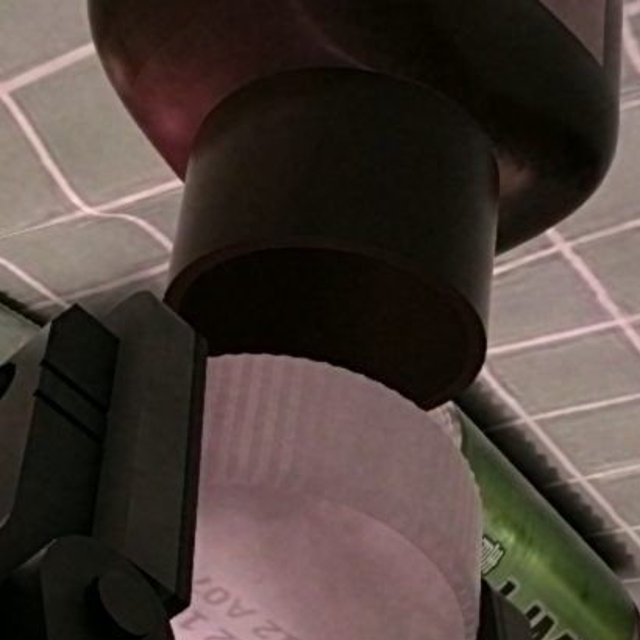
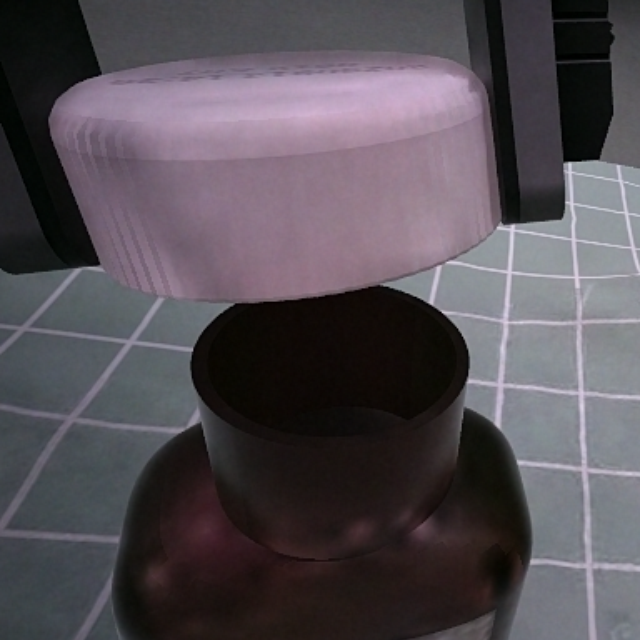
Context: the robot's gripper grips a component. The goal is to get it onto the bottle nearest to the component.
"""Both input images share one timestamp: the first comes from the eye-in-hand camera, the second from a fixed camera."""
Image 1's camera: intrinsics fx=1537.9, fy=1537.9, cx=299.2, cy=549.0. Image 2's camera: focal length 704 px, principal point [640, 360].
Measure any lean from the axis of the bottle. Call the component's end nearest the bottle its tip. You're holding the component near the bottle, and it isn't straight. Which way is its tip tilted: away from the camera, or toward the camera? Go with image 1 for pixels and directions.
away
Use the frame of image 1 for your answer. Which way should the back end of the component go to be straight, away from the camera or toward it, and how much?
Away from the camera, 17 degrees.
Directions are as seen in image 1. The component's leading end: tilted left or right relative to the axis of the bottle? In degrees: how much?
0°
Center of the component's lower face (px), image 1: [272, 512]
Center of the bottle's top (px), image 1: [322, 339]
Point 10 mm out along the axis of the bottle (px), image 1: [311, 420]
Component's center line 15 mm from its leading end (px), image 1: [255, 628]
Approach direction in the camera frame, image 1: [0.12, -0.89, 0.43]
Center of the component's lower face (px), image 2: [319, 226]
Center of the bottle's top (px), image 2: [339, 353]
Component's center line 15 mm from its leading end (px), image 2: [286, 87]
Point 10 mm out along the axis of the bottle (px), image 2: [338, 294]
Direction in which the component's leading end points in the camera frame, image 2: [0.00, 0.86, 0.50]
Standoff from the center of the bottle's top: 21.0 mm
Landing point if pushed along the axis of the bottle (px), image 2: [325, 362]
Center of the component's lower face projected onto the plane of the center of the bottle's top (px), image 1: [298, 337]
